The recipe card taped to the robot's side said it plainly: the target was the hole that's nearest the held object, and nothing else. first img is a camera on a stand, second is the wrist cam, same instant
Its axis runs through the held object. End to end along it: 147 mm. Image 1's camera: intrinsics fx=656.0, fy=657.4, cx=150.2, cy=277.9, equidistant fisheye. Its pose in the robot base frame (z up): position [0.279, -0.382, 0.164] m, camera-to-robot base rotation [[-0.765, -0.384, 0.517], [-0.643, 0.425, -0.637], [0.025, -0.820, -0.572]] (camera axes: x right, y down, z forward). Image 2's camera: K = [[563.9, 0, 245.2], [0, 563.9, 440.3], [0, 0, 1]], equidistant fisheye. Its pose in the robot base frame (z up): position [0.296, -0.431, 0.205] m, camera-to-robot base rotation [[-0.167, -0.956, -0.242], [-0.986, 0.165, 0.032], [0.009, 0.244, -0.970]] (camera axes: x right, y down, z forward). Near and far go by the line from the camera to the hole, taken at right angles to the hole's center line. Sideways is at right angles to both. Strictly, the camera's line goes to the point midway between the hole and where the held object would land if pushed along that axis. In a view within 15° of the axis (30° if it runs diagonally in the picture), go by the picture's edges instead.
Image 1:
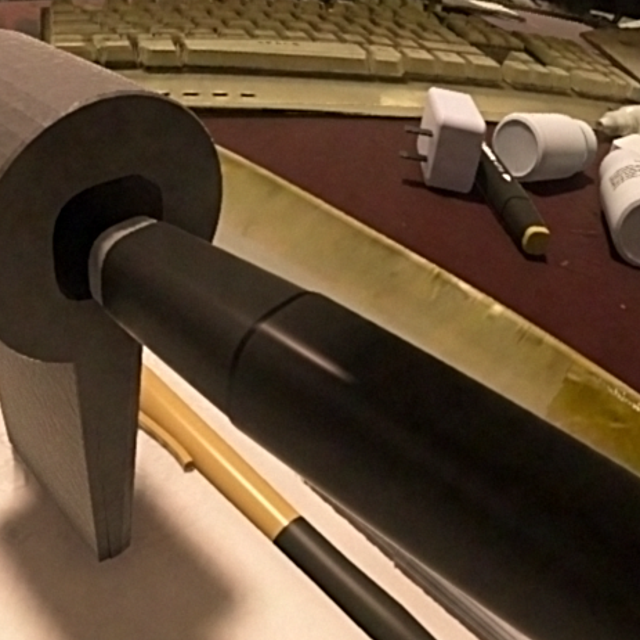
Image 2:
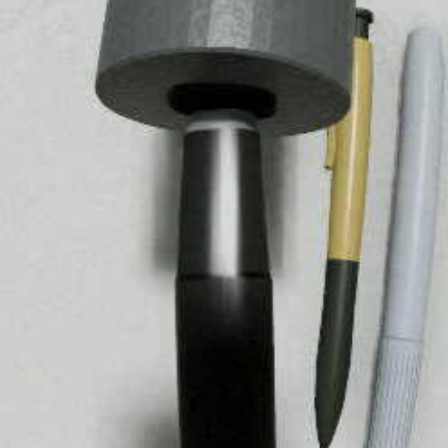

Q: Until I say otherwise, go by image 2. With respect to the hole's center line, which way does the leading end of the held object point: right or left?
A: left
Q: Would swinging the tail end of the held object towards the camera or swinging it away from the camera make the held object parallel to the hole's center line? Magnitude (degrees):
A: 1° away
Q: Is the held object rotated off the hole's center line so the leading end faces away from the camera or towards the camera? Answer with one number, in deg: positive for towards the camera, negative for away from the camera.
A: -1
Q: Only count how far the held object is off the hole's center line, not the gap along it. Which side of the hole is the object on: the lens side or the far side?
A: the far side
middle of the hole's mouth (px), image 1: (110, 238)
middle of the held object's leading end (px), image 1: (120, 257)
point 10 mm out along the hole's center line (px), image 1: (157, 276)
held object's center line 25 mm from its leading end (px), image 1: (273, 356)
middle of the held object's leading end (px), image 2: (221, 119)
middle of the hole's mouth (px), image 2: (222, 102)
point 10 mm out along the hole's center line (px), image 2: (216, 163)
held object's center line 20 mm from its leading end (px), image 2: (224, 243)
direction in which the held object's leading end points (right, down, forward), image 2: [-0.02, -0.97, -0.23]
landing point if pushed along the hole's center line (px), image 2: (222, 106)
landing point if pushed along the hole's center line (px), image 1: (110, 249)
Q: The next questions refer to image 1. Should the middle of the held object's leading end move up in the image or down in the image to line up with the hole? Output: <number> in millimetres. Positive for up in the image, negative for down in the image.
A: 1.0
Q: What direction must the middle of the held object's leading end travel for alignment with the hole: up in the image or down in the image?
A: up
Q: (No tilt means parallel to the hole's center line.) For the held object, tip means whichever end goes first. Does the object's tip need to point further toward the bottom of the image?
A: No
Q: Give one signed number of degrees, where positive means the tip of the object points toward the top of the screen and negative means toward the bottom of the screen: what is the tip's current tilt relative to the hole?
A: -5
